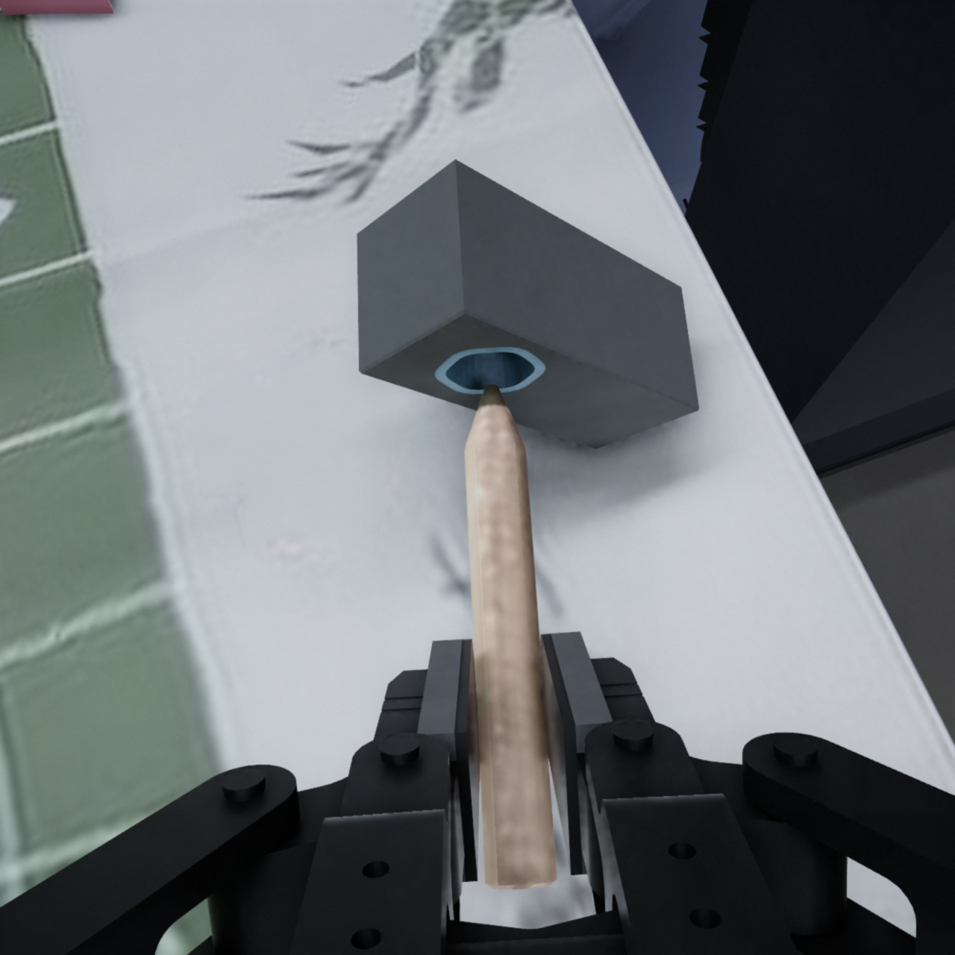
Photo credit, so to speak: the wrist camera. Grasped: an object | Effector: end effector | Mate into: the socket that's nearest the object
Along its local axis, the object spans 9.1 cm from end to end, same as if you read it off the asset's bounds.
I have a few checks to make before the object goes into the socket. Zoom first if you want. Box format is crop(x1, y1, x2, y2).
crop(300, 280, 610, 590)
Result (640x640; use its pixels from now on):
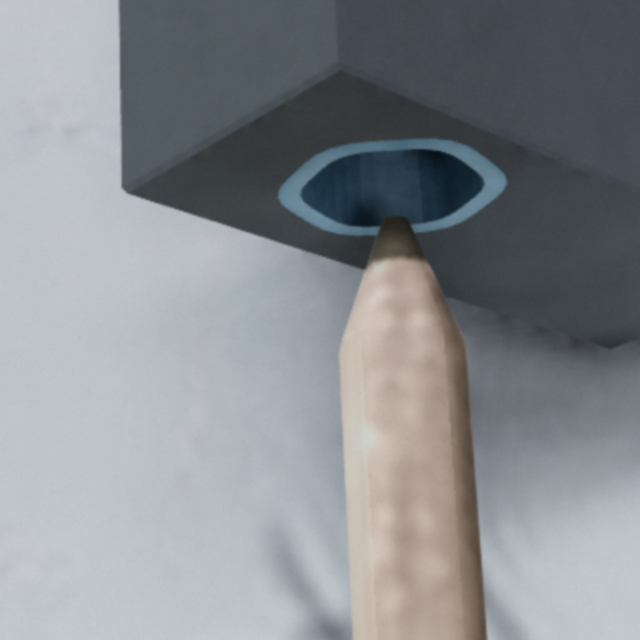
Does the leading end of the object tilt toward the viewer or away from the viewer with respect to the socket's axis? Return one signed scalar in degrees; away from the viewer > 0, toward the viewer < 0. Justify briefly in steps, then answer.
If it were straight, the object would be seen about 66° from end-on
It's seen about 66° from end-on
Its tail end leans 66 - 66 = 0°
So: 0
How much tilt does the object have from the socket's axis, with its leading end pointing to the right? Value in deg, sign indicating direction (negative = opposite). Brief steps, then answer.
Leading end at (394, 221)
30 mm back along its center line: (413, 522)
If it were straight, that would be at (415, 522)
The difference has a component of 2.1 px to the left
At about 11.0 px/mm, that's 2.1 / 11.0 = 0.2 mm
Its tail end leans asin(0.2 / 30) = 0° that way
So: 0
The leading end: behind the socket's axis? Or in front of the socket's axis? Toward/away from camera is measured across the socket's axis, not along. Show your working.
Leading end at (394, 221), socket at (392, 189)
Gap along the axis ≈ 2.0 mm
Pushed straight in, it lands at (393, 202)
Its miss has a component of 12.7 px away from the viewer
Scale that way ≈ 4.48 px/mm
Offset = 12.7 / 4.48 = 2.8 mm
So: Behind
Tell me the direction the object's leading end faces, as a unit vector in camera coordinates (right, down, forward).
[-0.05, -0.95, 0.32]
